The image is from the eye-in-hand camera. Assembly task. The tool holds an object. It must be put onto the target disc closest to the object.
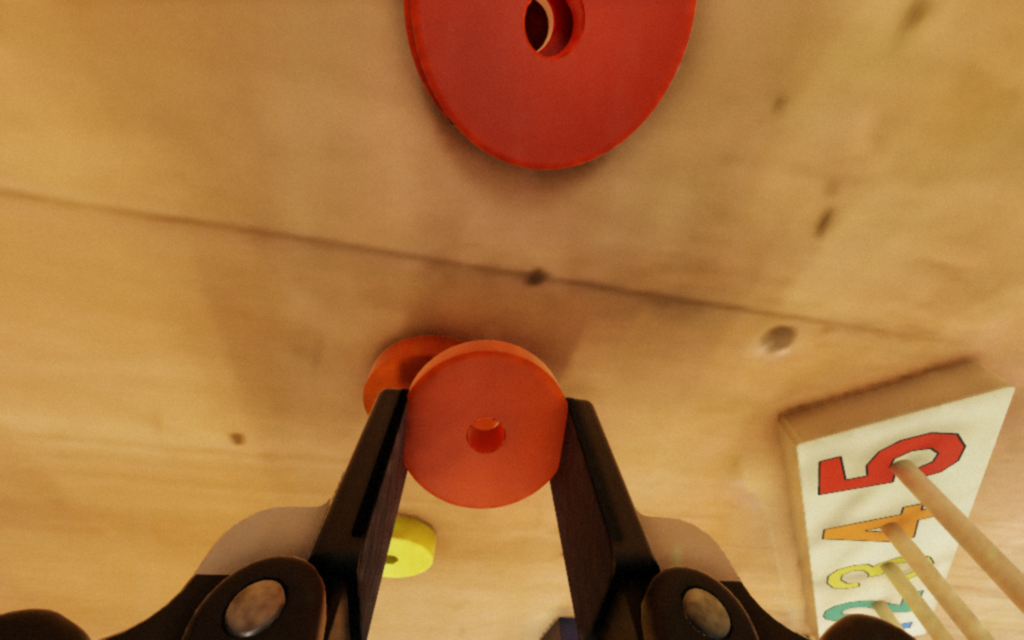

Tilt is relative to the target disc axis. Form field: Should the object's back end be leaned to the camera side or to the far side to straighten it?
The back end should be leaned 22° to the far side.
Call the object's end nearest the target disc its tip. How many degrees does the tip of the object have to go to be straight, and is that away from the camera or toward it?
22°, toward the camera
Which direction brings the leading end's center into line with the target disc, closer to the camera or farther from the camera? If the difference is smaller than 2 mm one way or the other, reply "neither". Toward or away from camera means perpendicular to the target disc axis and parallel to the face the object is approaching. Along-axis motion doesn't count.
farther
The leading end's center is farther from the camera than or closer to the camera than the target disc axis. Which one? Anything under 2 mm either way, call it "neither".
closer
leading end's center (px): x=485, y=414
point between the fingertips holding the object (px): x=484, y=424
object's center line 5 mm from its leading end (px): x=485, y=425
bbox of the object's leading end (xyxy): [404, 339, 562, 483]
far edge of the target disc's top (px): x=428, y=451
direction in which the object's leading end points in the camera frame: [-0.09, -0.23, 0.97]
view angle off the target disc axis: 49 deg
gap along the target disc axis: 12.6 mm
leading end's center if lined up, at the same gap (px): x=424, y=448
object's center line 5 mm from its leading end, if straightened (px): x=484, y=432
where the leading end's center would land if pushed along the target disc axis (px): x=487, y=376
